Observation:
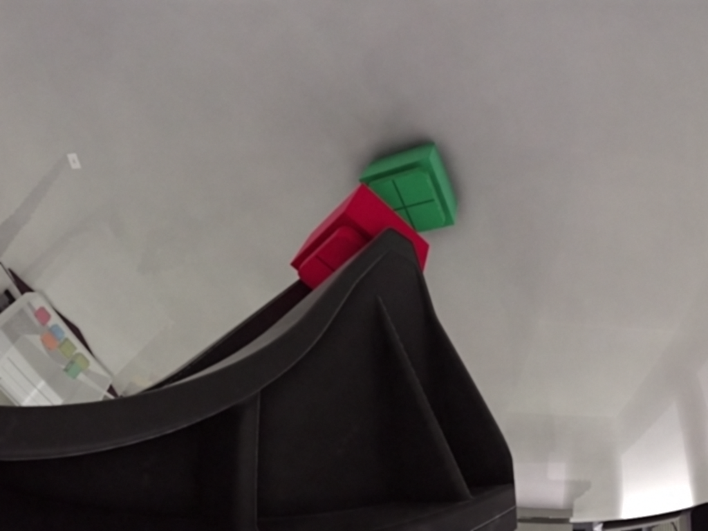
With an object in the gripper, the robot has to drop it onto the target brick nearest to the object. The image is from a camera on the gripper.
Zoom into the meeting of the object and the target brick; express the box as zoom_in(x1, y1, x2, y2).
zoom_in(290, 100, 510, 320)
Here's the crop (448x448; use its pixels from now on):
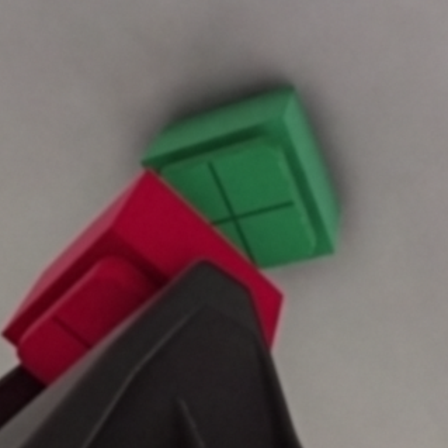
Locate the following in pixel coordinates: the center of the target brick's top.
[234, 218]
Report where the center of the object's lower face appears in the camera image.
[158, 282]
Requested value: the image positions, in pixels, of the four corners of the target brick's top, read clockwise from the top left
[148, 178], [272, 141], [318, 259], [200, 285]
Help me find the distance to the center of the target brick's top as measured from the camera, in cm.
14.8 cm
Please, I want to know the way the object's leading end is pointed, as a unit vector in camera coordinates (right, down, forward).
[0.29, -0.61, 0.74]
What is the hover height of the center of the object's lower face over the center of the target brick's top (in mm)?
24.3
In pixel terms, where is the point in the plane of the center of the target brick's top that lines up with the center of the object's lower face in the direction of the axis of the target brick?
[190, 216]
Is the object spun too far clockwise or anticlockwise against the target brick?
anticlockwise
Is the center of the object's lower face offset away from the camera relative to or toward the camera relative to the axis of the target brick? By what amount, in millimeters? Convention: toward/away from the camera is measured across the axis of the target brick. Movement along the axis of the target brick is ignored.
3.7 mm away
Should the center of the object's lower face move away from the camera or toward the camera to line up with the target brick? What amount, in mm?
3.7 mm toward
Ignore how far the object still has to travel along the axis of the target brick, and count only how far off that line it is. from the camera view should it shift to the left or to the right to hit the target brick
to the right
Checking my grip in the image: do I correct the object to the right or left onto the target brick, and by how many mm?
Right, 8.2 mm
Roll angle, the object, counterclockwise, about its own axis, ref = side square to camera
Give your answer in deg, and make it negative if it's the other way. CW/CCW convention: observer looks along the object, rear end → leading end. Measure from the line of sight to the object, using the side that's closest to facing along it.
-20
